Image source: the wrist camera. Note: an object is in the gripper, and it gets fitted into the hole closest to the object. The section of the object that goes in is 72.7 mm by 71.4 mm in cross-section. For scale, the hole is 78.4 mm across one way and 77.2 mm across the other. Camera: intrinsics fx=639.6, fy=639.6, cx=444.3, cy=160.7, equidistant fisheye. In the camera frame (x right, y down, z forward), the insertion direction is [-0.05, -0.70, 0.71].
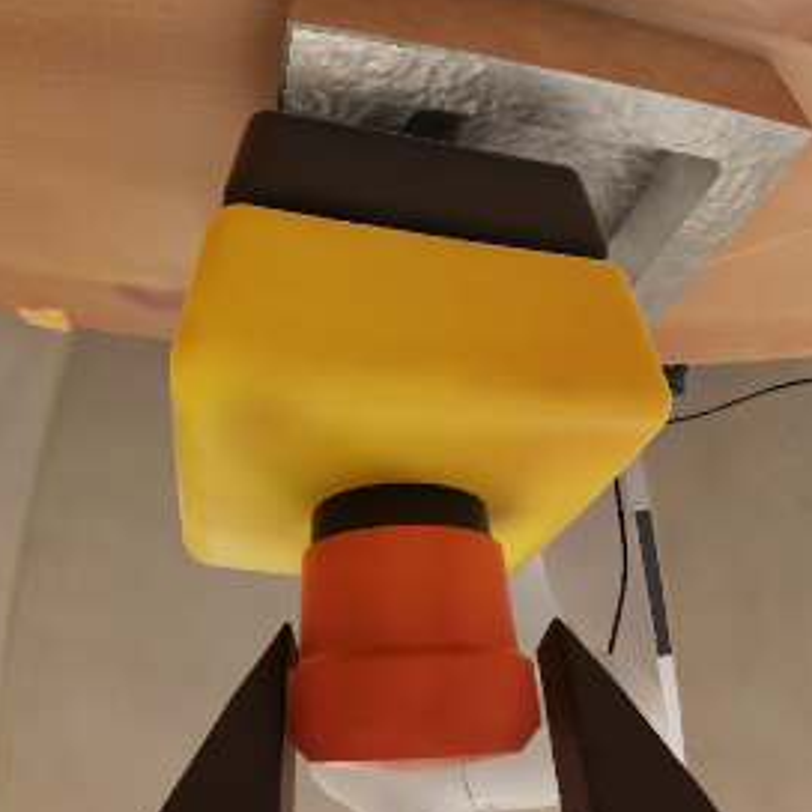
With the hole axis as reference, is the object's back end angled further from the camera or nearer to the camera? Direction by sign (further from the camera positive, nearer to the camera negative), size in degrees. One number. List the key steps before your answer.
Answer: If it were straight, the object would be seen about 53° from end-on
It's seen about 44° from end-on
Its back end leans 53 - 44 = 9° nearer to the camera, so its leading end points further from the camera
So: -9

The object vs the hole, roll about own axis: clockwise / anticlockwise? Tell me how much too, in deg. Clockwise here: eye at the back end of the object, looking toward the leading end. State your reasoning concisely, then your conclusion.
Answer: Across its leading end, its midline runs from [239, 229] to [528, 276]
Matched to the hole, that would run from [239, 231] to [529, 275]
So it's rolled about 1° clockwise
So: Clockwise, 1°

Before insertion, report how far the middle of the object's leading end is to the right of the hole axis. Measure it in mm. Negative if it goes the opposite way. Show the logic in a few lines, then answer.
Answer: Leading end at [388, 255], hole at [526, 244]
Gap along the axis ≈ 7.1 mm
Pushed straight in, it lands at [388, 232]
Its miss has a component of 136.9 px to the left
Scale that way ≈ 4.04 px/mm
Offset = 136.9 / 4.04 = 33.9 mm
So: -33.9

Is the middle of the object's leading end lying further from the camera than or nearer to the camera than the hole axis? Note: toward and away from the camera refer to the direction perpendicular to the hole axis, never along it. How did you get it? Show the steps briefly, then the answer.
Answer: Leading end at [388, 255], hole at [526, 244]
Gap along the axis ≈ 7.1 mm
Pushed straight in, it lands at [388, 232]
Its miss has a component of 24.8 px nearer to the camera
Scale that way ≈ 2.49 px/mm
Offset = 24.8 / 2.49 = 10.0 mm
So: Nearer

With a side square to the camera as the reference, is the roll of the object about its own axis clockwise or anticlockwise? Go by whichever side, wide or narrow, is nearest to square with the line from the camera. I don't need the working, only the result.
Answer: Clockwise

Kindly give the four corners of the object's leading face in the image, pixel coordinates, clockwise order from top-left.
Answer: [253, 100], [582, 165], [485, 360], [233, 324]

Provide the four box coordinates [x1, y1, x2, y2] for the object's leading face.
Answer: [233, 100, 582, 360]

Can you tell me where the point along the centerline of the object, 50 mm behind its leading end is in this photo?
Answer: [388, 442]

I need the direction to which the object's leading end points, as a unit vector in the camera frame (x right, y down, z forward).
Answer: [-0.06, -0.58, 0.81]
